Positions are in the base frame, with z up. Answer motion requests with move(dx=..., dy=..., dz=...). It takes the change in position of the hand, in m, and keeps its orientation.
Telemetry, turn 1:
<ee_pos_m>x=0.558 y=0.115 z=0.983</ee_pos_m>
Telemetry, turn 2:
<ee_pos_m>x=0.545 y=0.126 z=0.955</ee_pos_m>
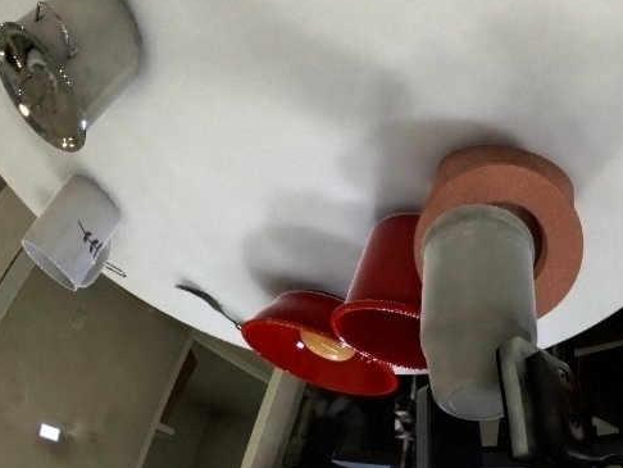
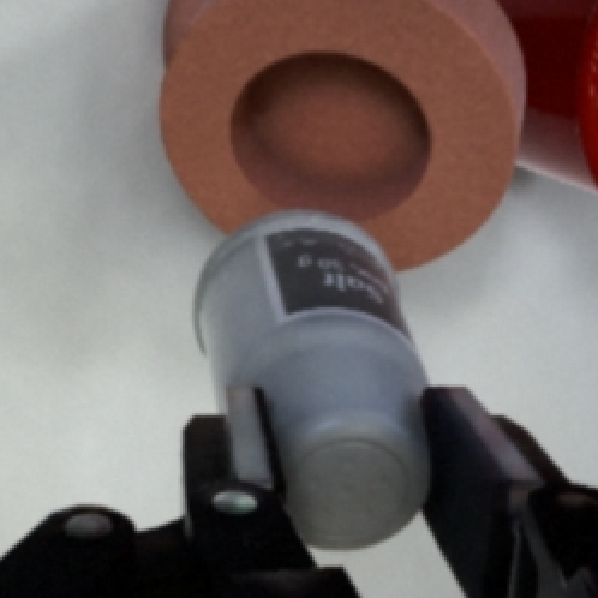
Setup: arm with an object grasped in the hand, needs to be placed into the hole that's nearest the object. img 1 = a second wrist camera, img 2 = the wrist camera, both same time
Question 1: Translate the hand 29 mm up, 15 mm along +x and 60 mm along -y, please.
move(dx=0.015, dy=-0.060, dz=0.029)
